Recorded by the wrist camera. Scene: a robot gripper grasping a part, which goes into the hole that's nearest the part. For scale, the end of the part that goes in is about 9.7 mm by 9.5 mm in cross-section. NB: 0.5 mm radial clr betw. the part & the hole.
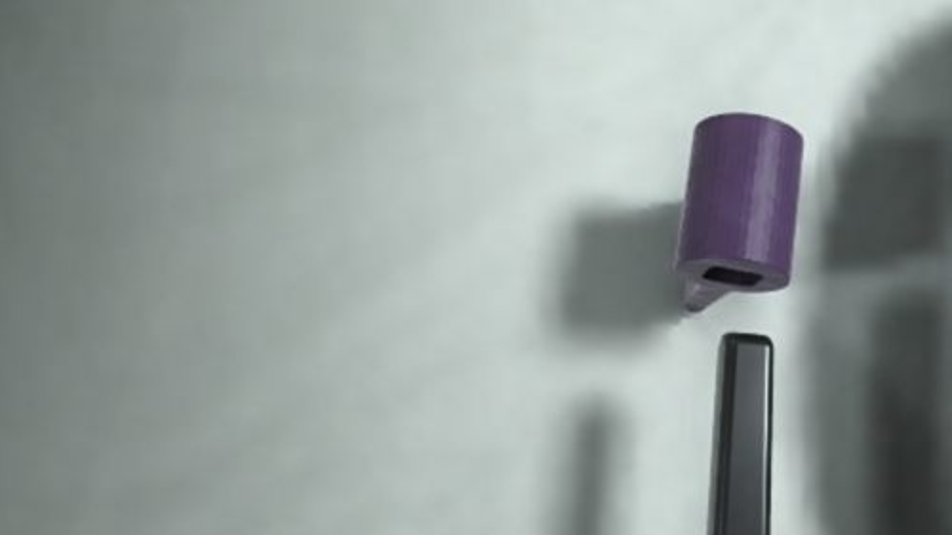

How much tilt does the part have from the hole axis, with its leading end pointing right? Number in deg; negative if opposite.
-4

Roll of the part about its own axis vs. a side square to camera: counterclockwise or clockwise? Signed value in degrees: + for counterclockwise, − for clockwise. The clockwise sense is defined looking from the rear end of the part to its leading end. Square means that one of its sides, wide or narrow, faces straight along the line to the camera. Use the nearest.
-13

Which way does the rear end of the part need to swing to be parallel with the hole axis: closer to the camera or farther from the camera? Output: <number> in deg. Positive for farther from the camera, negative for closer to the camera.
-1

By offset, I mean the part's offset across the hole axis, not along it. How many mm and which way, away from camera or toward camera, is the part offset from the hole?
3 mm toward the camera.

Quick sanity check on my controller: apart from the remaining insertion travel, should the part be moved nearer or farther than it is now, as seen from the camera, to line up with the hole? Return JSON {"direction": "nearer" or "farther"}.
{"direction": "farther"}
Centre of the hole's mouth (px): (732, 276)
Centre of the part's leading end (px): (746, 333)
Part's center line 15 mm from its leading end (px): (742, 416)
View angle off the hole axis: 74°
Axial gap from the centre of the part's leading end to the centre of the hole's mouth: 11 mm
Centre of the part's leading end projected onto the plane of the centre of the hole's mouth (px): (752, 274)
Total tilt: 4°
